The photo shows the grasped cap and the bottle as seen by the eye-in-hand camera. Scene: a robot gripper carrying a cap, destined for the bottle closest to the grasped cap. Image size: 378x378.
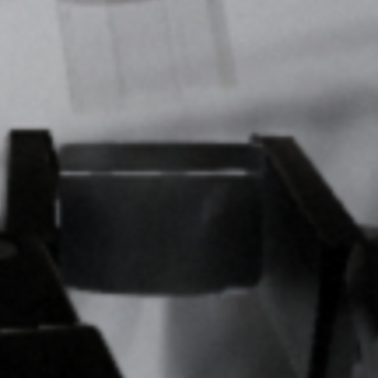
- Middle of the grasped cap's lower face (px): (159, 145)
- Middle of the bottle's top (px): (153, 101)
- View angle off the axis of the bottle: 85 degrees
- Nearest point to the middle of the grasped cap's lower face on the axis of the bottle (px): (160, 145)
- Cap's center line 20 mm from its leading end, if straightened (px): (180, 281)

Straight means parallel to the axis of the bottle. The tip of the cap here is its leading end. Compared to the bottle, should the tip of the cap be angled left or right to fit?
Left.

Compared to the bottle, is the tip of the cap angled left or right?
Right.

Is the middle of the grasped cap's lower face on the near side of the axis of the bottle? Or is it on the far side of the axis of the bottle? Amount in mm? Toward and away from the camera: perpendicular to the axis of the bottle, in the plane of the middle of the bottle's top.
Unclear from this view: probably between 20.0 mm to the near side and 5.0 mm to the far side. A closer look or another angle would help.
